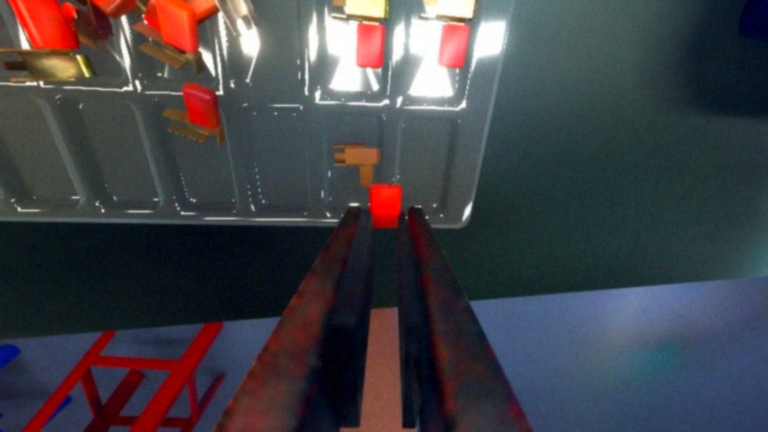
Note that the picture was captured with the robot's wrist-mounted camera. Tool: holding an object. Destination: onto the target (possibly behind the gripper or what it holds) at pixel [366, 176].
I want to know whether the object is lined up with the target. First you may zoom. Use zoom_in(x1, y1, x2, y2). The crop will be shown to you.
zoom_in(320, 150, 420, 250)
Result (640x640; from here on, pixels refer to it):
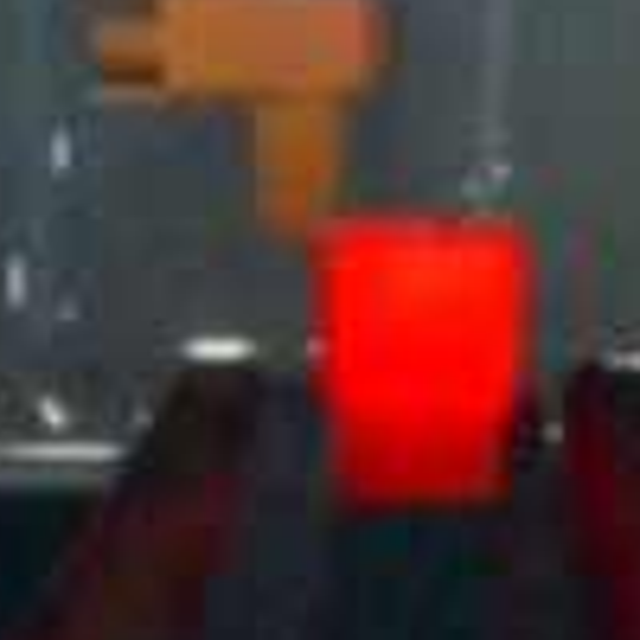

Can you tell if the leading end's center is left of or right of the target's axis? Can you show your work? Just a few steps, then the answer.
Leading end at (416, 341), target at (296, 167)
Gap along the axis ≈ 26.1 mm
Pushed straight on, it lands at (376, 165)
Its miss has a component of 79.8 px right
Scale that way ≈ 17.96 px/mm
Offset = 79.8 / 17.96 = 4.4 mm
Answer: right

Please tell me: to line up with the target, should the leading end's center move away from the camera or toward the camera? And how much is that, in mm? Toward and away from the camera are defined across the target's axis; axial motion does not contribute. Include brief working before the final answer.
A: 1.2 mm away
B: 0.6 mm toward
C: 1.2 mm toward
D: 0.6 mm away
Leading end at (416, 341), target at (296, 167)
Gap along the axis ≈ 26.1 mm
Pushed straight on, it lands at (376, 165)
Its miss has a component of 10.8 px away from the camera
Scale that way ≈ 17.39 px/mm
Offset = 10.8 / 17.39 = 0.6 mm
Answer: B
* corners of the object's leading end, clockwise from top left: (322, 212), (516, 216), (506, 464), (323, 460)
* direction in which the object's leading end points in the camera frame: [0.02, -0.38, 0.92]
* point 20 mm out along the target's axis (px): (306, 293)
